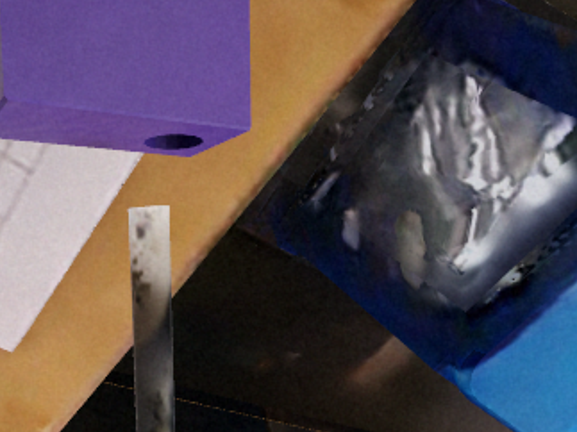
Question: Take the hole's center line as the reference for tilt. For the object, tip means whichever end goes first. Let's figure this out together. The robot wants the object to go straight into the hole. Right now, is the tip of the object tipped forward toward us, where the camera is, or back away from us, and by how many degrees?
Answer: Forward toward us, 5.3 degrees.
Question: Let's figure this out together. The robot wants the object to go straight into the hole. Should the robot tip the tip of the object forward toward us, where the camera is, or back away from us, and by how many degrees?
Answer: Back away from us, 5.3 degrees.
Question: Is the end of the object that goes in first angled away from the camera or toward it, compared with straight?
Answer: toward
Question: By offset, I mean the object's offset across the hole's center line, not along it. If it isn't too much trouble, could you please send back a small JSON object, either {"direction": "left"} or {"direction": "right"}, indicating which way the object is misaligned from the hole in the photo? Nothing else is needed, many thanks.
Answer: {"direction": "left"}
